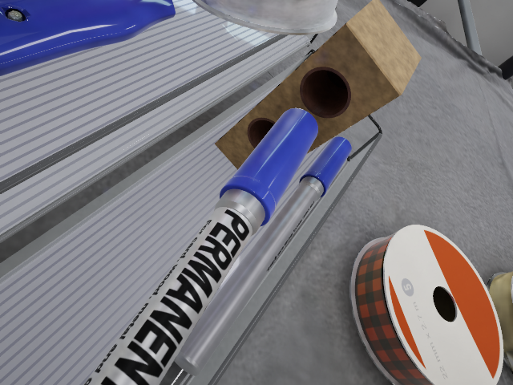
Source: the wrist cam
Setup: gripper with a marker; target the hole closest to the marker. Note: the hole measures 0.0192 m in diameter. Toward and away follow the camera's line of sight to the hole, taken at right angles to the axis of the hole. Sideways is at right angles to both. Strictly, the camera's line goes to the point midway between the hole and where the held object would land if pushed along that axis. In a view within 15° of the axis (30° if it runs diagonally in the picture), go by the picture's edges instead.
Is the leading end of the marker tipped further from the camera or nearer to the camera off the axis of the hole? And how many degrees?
0°

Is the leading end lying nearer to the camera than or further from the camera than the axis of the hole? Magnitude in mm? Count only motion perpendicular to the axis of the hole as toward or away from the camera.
7 mm further

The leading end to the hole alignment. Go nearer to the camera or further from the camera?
nearer

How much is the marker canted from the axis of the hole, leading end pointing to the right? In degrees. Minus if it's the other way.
-4

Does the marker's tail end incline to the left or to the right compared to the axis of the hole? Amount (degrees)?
4° right

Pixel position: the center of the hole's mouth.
x=324, y=93

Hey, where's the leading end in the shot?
x=299, y=125

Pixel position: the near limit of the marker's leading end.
x=310, y=112

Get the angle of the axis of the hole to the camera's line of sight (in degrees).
31

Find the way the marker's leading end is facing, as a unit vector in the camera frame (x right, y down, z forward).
[0.43, -0.64, 0.64]

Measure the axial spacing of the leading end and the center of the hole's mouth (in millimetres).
18

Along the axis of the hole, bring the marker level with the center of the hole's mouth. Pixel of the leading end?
x=316, y=105

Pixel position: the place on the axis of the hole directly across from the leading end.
x=307, y=113
